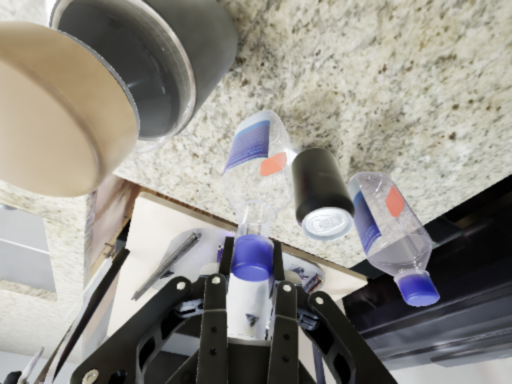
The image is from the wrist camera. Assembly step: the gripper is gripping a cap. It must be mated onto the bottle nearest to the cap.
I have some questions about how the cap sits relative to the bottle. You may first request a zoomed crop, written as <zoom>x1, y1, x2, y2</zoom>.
<zoom>210, 210, 310, 310</zoom>
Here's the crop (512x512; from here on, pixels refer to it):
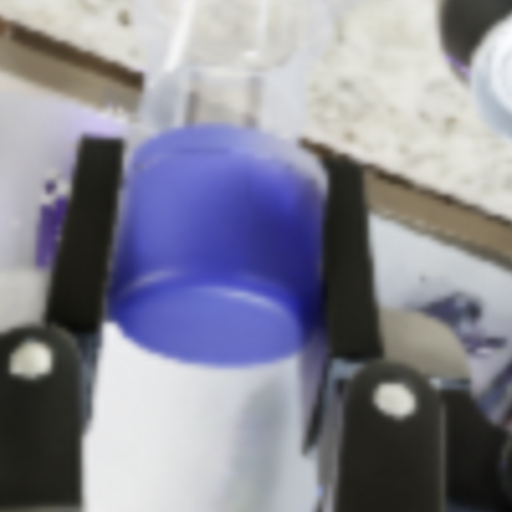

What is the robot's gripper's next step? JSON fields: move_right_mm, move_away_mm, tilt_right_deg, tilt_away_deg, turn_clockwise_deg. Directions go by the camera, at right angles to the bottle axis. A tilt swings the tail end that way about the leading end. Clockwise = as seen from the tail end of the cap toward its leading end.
{"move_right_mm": -1.3, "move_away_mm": -7.1, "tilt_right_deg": 0, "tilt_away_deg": -5, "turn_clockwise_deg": 0}

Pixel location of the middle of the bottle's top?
[223, 116]

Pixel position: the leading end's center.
[226, 179]

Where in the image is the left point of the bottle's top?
[139, 108]

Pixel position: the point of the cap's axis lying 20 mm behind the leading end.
[214, 307]

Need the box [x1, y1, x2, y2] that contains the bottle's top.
[140, 60, 307, 166]

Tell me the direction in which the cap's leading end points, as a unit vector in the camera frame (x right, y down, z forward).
[0.08, -0.72, 0.69]

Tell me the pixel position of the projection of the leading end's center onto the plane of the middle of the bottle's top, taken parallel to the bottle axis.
[229, 145]

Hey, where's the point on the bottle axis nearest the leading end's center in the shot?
[220, 149]

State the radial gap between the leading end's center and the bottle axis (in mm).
7 mm
